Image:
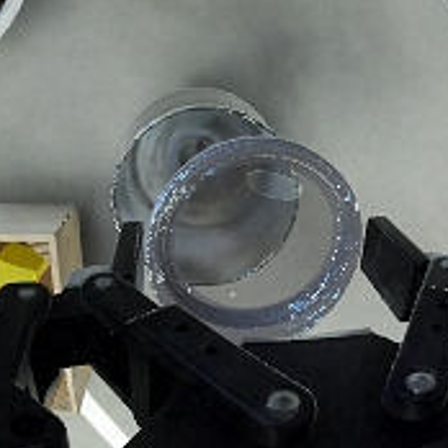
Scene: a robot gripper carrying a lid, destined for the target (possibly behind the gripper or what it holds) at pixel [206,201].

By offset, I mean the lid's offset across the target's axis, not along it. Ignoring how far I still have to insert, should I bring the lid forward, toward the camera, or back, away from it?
I should bring it forward.

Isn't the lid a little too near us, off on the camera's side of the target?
No

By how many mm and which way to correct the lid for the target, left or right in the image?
13 mm left

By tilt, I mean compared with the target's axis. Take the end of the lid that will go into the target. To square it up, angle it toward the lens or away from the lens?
Away from the lens

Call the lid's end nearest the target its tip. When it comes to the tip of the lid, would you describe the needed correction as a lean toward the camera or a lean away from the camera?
Away

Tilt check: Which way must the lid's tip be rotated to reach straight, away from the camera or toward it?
The tip must be rotated 6° away from the camera.
